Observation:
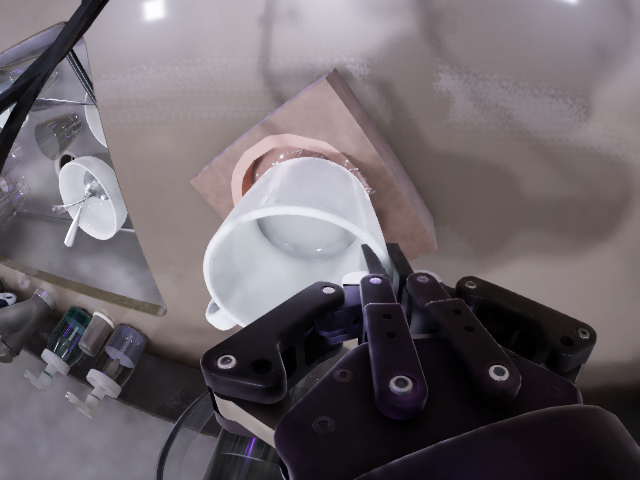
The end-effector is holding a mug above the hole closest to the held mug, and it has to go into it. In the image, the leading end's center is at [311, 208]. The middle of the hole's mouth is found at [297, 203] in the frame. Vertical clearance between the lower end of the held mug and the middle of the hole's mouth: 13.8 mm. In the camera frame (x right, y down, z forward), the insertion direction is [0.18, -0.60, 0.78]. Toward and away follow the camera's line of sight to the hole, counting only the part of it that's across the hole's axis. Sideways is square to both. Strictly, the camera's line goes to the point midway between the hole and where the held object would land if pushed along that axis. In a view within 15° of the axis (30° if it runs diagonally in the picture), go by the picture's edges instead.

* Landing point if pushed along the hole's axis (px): [315, 197]
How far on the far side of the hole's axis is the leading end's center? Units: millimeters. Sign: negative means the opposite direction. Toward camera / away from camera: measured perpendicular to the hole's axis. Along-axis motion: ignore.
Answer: -9.6
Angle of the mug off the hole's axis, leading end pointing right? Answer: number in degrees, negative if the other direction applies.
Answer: -6
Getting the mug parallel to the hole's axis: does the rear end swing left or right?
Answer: Left
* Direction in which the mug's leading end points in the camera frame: [0.07, -0.61, 0.79]
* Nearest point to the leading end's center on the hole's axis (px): [292, 214]
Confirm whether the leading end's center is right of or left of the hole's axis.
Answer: Right
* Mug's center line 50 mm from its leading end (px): [302, 262]
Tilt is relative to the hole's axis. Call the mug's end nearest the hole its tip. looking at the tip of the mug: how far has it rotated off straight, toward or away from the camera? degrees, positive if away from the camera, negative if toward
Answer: +3°
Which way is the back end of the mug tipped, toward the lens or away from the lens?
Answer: Toward the lens
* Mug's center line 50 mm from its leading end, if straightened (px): [291, 261]
